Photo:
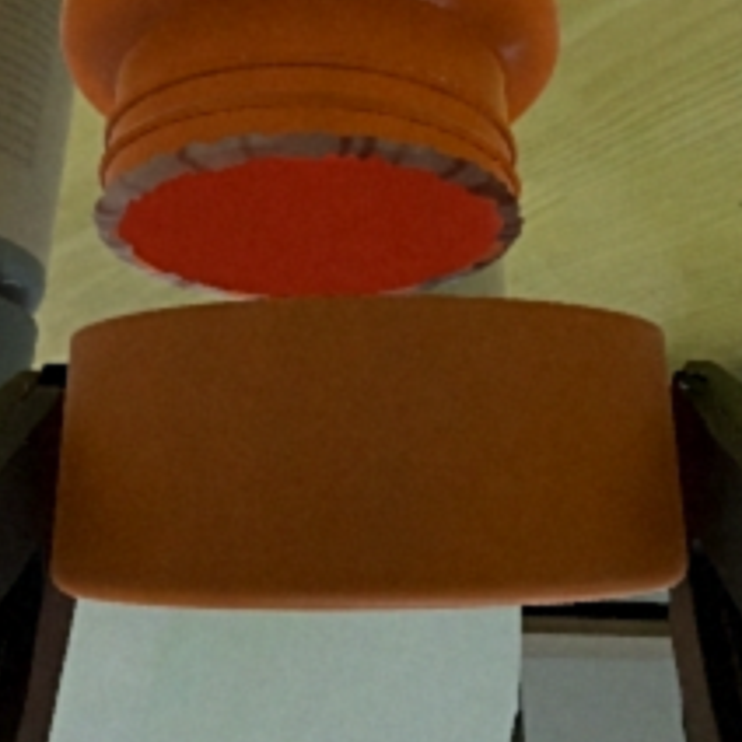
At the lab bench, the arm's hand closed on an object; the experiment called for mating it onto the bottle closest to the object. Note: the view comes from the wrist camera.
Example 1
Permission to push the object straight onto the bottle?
Not yet. Swing the object's back end 9.6 degrees to the near side, pivoting on its leading end. Move the object 5.1 mm left and 3.0 mm to the far side. Then guide it straight on.
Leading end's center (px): [367, 341]
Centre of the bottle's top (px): [311, 237]
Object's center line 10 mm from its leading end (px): [368, 466]
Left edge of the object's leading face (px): [77, 343]
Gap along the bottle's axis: 10.7 mm
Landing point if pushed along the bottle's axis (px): [365, 224]
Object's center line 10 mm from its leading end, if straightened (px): [369, 463]
